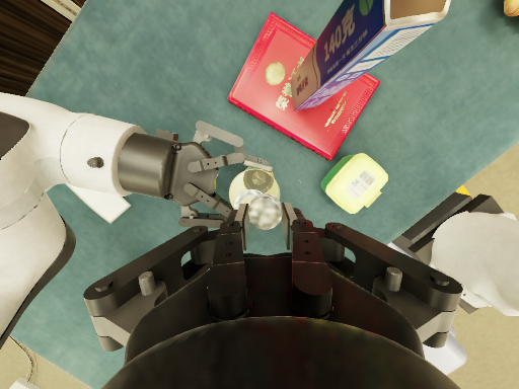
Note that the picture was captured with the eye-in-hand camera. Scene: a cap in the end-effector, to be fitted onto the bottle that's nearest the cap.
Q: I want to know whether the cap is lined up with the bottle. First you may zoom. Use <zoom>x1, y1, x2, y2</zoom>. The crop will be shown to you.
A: <zoom>210, 160, 320, 270</zoom>
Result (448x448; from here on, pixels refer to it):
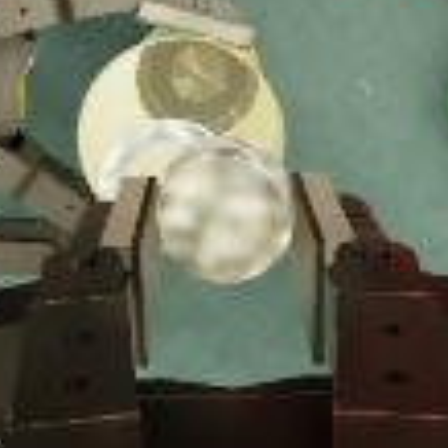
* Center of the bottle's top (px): x=164, y=200
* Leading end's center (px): x=224, y=201
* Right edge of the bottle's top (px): x=221, y=205
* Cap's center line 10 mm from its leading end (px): x=225, y=214
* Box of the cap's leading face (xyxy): [158, 135, 291, 264]
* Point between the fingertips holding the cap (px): x=225, y=231
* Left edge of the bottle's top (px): x=108, y=194
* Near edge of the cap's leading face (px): x=232, y=135
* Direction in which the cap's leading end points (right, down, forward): [0.02, -0.19, 0.98]
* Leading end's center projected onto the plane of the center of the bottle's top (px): x=224, y=189

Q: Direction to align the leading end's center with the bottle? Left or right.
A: Left

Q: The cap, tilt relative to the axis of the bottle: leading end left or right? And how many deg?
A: 0°

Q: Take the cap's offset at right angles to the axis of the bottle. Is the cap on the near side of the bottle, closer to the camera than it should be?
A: Yes
